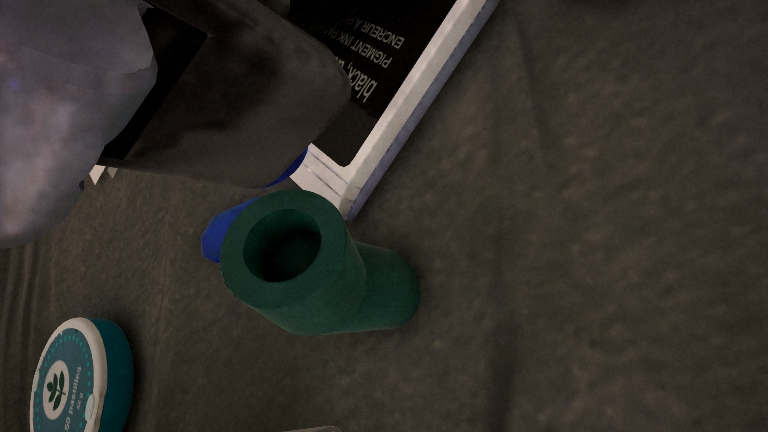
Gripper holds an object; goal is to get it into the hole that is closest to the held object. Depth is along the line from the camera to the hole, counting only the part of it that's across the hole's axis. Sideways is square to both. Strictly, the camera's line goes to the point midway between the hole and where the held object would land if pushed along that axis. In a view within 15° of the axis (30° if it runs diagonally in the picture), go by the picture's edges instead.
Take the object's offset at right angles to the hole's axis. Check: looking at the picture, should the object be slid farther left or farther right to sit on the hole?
Farther left

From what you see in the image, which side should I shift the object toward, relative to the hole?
The left

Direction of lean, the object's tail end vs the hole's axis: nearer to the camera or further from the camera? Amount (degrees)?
Nearer, 6°

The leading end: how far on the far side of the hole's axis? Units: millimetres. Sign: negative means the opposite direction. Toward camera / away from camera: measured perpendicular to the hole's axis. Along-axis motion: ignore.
3.0

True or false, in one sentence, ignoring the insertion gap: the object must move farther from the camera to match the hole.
False, it must not move farther from the camera.
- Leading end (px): (262, 146)
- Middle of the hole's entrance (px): (281, 243)
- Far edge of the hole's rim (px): (263, 217)
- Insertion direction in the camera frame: [0.13, 0.48, 0.87]
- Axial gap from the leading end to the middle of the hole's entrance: 25.1 mm
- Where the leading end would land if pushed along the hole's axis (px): (305, 213)
